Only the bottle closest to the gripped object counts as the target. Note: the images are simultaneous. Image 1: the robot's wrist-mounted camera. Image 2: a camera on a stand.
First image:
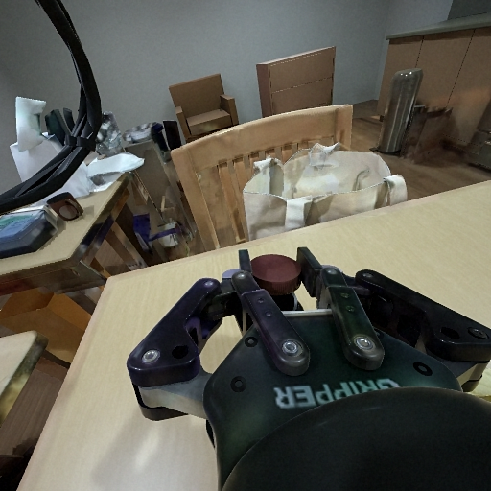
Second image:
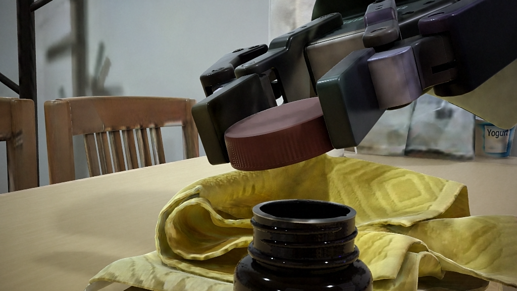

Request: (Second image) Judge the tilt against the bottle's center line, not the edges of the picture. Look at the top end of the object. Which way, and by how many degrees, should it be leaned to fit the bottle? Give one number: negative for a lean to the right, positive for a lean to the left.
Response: -17°
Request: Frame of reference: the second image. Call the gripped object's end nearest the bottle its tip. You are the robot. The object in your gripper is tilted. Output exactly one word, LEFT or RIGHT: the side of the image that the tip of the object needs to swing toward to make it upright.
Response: LEFT
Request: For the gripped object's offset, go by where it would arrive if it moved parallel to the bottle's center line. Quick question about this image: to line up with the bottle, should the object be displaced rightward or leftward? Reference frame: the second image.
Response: It should be displaced rightward.
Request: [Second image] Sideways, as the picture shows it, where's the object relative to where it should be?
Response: Too far left
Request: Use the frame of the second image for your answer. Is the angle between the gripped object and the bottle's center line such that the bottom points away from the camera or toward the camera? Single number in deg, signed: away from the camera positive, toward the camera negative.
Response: 9
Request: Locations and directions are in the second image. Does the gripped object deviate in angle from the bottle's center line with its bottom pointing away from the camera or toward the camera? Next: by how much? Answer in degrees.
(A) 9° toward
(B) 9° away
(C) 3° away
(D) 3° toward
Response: B
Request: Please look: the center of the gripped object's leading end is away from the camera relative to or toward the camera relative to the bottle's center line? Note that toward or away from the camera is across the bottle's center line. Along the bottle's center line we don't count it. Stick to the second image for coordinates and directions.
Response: toward
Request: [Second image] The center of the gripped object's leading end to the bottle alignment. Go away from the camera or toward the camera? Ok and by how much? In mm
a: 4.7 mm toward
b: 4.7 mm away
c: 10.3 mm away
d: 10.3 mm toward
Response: b
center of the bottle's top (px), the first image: [275, 301]
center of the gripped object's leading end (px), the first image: [273, 278]
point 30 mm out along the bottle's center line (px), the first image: [271, 278]
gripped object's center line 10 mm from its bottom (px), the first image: [274, 267]
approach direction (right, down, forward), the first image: [0.19, 0.73, 0.66]
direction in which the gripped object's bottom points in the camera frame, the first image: [0.01, 0.90, 0.43]
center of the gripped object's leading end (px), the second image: [292, 146]
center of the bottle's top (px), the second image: [304, 209]
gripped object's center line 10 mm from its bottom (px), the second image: [283, 117]
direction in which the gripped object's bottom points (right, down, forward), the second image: [0.28, 0.93, 0.23]
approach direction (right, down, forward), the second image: [-0.02, 1.00, 0.10]
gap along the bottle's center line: 21.5 mm
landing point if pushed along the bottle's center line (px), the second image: [290, 211]
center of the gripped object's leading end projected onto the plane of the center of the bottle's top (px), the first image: [276, 294]
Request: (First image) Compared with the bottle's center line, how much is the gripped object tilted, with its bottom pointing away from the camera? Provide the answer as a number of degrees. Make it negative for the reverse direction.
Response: -16
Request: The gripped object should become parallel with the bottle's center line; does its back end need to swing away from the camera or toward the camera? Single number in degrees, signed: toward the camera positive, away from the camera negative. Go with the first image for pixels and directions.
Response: 16
